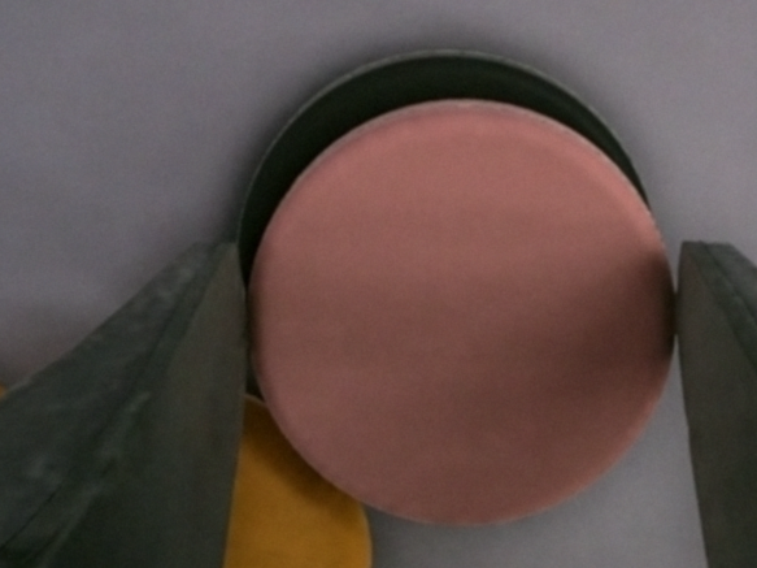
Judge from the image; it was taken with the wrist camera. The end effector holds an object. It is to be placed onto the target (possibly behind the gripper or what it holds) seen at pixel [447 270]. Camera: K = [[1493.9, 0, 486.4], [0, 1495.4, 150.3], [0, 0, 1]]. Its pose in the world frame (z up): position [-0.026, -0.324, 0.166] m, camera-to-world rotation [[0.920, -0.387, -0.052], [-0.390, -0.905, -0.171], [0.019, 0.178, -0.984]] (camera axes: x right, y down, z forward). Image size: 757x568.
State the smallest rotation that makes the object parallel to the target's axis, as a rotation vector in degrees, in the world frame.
[0, 1, 0]
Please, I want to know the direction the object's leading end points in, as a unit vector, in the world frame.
[0.02, 0.00, -1.00]
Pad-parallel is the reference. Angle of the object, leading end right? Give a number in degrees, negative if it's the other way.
+1
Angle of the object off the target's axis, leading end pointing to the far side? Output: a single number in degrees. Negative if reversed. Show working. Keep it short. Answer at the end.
Leading end at x=463, y=297
10 mm back along its center line: x=461, y=325
If it were straight, that would be at x=463, y=324
The difference has a component of 0.7 px to the far side
At about 9.39 px/mm, that's 0.7 / 9.39 = 0.1 mm
Its back end leans asin(0.1 / 10) = 1° that way, so its leading end points to the near side
=> -1
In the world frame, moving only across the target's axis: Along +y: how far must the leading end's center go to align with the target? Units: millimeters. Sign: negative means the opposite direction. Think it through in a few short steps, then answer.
Move right ≈ -1.8 mm, along [0.92, -0.40, 0.00]
Move to the far side ≈ -2.6 mm, along [-0.40, -0.92, 0.00]
y: -1.8 × -0.4 + -2.6 × -0.92 = 3.1 mm
=> +3.1
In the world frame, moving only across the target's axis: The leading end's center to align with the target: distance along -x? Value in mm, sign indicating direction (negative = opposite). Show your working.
Move right ≈ -1.8 mm, along [0.92, -0.40, 0.00]
Move to the far side ≈ -2.6 mm, along [-0.40, -0.92, 0.00]
x: -1.8 × 0.92 + -2.6 × -0.4 = -0.6 mm
=> +0.6
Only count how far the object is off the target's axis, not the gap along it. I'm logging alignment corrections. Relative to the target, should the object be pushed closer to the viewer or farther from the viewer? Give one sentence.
It should be pushed closer to the viewer.
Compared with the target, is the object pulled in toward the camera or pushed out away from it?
Pushed out
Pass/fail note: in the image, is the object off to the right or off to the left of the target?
Off to the right
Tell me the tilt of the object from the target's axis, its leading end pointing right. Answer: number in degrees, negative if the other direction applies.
+1
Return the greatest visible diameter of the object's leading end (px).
404 px
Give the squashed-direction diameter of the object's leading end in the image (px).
388 px
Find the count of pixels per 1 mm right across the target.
9.1
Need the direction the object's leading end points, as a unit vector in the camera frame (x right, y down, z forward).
[0.00, -0.19, 0.98]
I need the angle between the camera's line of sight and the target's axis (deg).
15 deg
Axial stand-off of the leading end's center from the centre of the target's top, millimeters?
Hard to tell when looking along the axis: about 0 to 16 mm. A look from the side would help.
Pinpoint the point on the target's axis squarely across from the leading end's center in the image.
x=446, y=274
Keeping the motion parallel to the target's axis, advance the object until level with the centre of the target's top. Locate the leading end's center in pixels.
x=463, y=293
